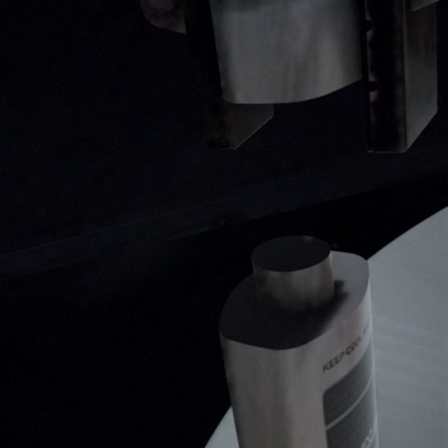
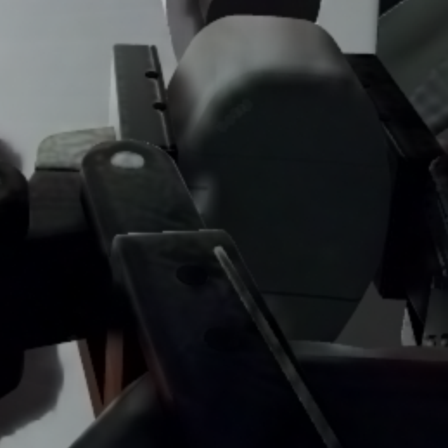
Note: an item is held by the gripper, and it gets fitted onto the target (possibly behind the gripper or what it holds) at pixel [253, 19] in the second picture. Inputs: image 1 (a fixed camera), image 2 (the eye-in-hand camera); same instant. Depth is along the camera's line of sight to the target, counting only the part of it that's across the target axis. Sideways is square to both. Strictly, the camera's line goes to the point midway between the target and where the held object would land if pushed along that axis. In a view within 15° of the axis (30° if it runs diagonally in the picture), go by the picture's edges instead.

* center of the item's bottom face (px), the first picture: [313, 65]
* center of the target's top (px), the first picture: [290, 252]
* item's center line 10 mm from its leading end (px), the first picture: [308, 16]
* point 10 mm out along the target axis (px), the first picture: [286, 213]
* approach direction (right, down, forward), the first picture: [0.23, 0.86, 0.46]
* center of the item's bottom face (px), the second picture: [250, 151]
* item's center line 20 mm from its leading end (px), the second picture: [276, 225]
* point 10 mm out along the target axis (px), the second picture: [262, 40]
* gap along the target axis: 42.2 mm
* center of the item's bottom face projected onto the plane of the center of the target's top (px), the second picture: [214, 42]
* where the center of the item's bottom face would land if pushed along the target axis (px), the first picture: [327, 245]
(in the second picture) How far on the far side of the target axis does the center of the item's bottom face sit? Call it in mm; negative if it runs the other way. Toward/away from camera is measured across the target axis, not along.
1.7
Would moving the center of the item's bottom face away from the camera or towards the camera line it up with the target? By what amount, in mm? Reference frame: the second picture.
towards, 1.7 mm
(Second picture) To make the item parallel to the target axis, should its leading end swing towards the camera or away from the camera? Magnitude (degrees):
0°
